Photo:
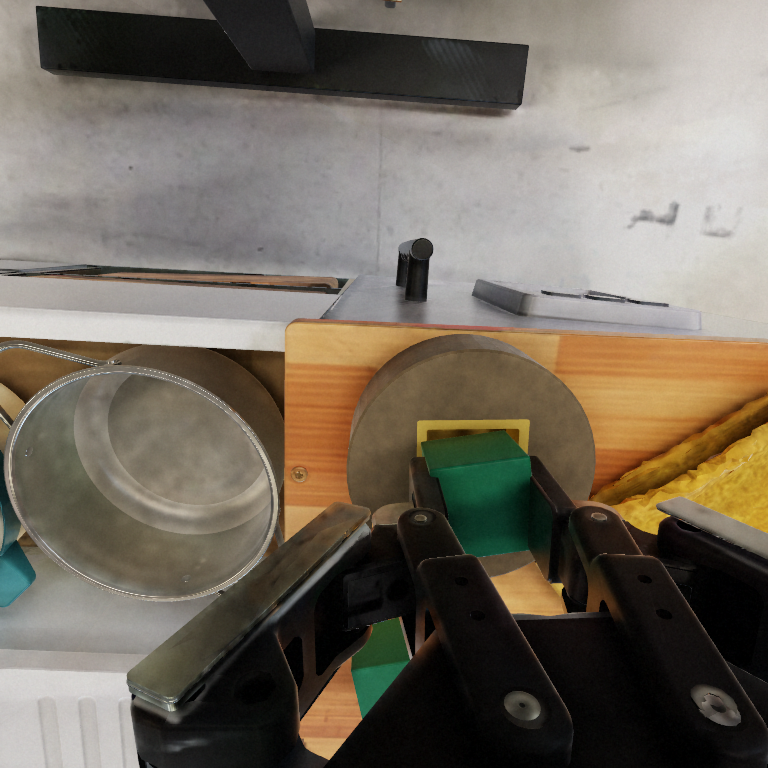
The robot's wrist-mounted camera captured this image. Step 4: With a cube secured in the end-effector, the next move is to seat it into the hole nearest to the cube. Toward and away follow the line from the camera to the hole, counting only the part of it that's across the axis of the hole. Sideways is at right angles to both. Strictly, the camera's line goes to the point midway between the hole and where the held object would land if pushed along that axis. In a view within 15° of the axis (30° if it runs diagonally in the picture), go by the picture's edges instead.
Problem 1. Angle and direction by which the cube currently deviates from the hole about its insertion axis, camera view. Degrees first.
7° counterclockwise
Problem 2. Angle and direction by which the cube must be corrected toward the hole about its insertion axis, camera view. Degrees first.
7° clockwise
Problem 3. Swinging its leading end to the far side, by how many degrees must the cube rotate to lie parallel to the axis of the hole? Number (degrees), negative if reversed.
-4
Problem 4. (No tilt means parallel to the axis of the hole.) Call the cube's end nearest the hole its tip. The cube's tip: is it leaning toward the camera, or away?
away
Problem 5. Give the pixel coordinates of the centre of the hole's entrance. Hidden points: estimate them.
(471, 472)
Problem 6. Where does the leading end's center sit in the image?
(467, 475)
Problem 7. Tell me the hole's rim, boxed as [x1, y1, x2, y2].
[425, 428, 519, 513]
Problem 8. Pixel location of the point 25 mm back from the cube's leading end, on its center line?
(482, 504)
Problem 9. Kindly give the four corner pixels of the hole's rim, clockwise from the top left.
(426, 429), (519, 428), (514, 512), (425, 513)
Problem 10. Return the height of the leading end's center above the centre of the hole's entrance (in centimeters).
0.2 cm
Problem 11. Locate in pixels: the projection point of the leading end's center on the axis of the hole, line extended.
(472, 474)
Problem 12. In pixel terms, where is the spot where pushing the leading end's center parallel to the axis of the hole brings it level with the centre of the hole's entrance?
(466, 473)
